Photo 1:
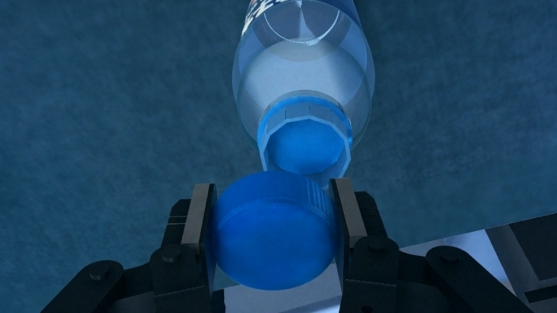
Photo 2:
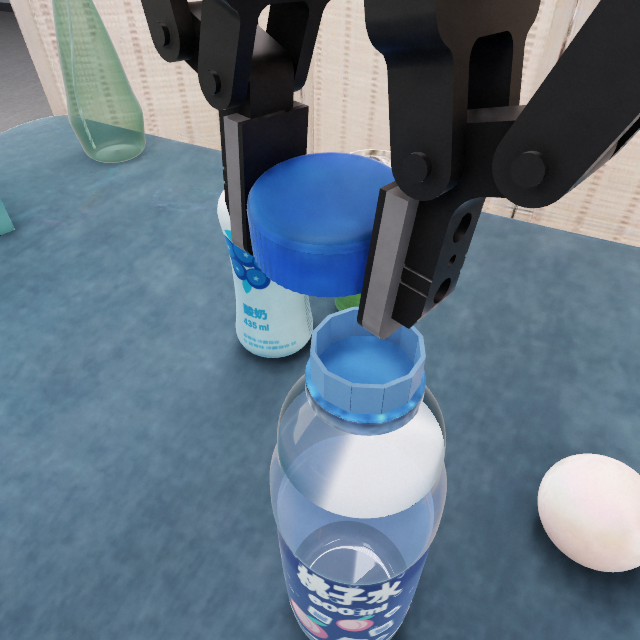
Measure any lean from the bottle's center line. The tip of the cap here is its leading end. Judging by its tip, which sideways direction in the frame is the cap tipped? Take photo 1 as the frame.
Left
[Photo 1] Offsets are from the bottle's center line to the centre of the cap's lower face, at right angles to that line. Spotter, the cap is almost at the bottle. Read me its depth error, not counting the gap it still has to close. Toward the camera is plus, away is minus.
-5 mm
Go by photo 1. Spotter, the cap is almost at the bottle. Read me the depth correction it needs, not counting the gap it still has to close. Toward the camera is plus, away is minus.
+5 mm
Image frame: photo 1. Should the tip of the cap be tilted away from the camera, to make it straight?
Yes
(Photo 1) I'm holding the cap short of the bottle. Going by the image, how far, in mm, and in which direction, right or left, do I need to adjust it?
11 mm, right
